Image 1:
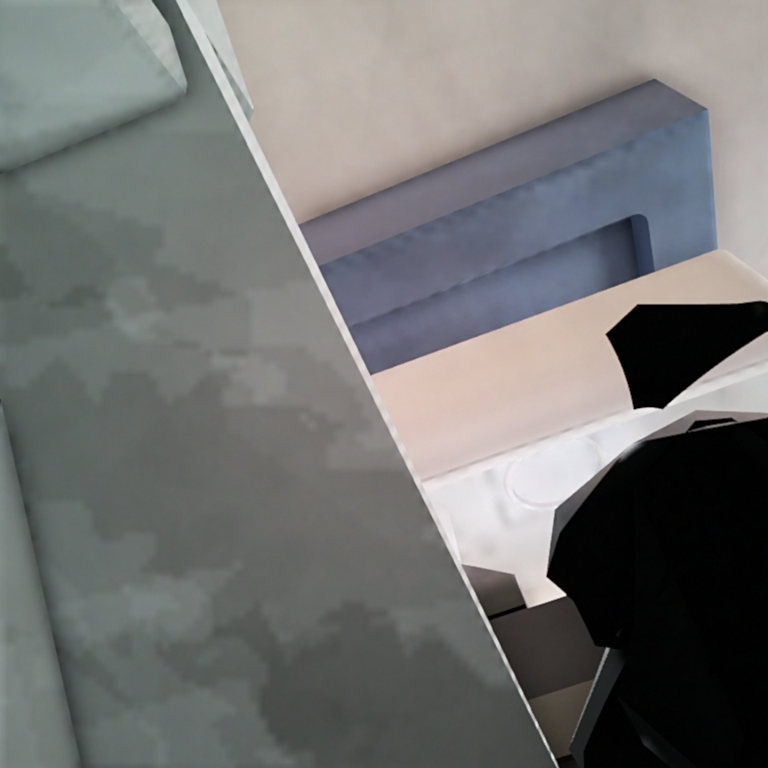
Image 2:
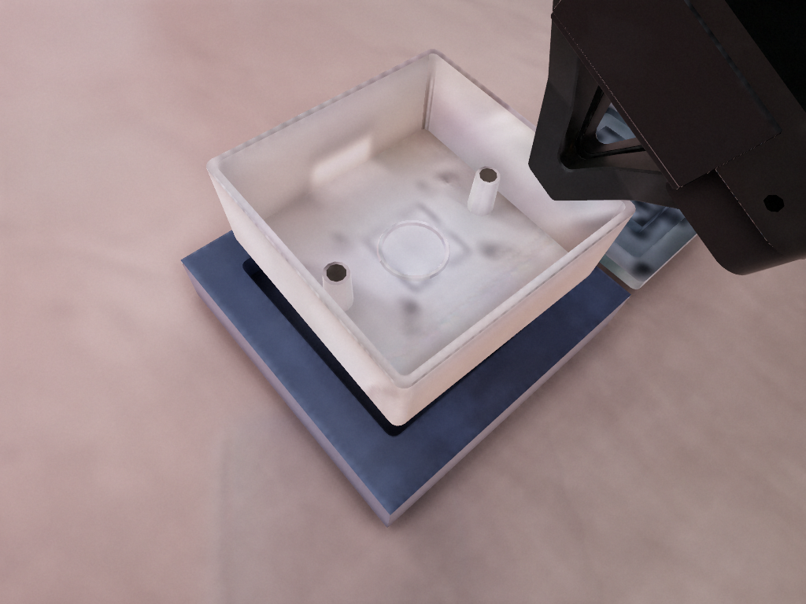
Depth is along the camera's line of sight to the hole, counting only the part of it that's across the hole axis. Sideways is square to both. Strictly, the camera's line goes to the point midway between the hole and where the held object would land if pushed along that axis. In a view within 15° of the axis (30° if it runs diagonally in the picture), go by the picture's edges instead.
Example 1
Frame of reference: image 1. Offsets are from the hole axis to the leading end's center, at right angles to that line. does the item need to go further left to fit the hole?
yes
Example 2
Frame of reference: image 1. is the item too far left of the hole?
no
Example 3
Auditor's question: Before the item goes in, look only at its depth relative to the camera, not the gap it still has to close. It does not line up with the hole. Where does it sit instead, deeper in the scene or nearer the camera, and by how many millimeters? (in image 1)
Nearer the camera, 6.6 mm
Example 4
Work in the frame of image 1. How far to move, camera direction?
6.6 mm away from the camera.
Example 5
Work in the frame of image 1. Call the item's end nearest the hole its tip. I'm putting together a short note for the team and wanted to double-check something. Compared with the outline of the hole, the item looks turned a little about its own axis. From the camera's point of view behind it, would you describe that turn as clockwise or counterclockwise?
Clockwise
